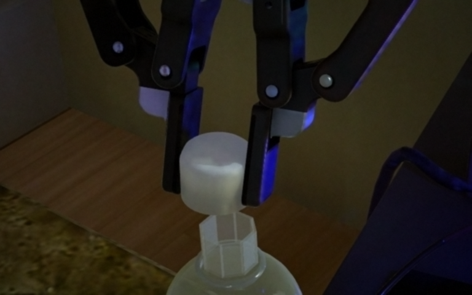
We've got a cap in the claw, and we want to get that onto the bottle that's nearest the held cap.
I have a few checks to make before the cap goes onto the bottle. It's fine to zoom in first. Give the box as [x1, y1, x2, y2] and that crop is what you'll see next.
[140, 110, 280, 250]
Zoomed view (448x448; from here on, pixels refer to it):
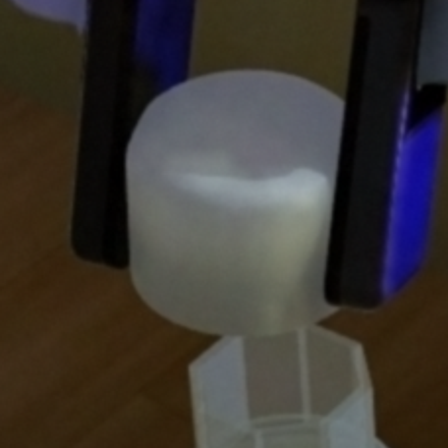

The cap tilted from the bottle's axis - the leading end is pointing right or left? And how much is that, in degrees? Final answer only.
left, 1.2 degrees
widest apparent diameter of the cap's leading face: 238 px
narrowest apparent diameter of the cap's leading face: 144 px
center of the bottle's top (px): (280, 376)
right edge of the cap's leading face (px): (368, 257)
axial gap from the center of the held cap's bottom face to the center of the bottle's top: 17 mm
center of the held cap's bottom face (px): (249, 263)
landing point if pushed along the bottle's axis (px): (257, 375)
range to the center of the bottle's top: 37.8 cm
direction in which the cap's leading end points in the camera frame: [0.02, 0.82, 0.57]
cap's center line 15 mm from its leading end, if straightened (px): (242, 157)
